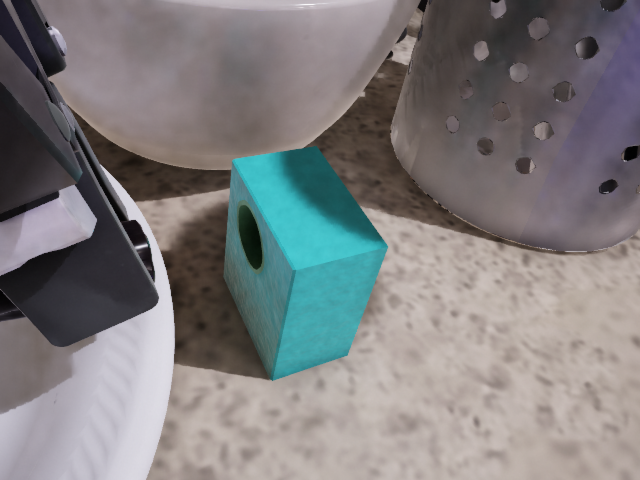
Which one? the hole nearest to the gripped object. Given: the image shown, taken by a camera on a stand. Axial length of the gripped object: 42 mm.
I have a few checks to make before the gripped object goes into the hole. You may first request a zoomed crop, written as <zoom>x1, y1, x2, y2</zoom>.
<zoom>70, 130, 360, 420</zoom>
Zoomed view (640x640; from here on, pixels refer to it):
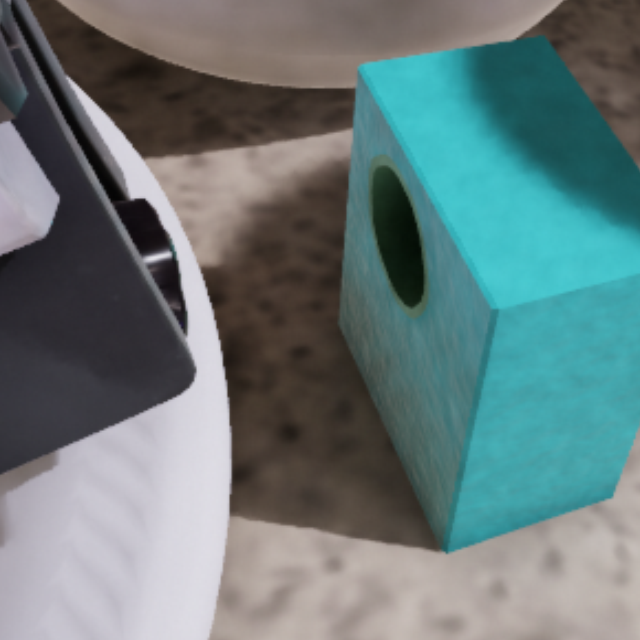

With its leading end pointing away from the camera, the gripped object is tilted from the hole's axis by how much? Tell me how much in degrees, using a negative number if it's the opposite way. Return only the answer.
1

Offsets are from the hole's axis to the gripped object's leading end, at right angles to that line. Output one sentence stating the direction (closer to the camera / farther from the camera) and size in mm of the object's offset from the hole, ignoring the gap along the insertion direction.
The object is 13.6 mm closer to the camera.

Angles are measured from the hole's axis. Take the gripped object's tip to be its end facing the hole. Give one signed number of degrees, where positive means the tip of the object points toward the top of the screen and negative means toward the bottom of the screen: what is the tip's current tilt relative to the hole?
-3
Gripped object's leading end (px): [171, 278]
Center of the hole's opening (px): [396, 236]
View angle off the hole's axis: 72 degrees
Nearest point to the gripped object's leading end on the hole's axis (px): [156, 289]
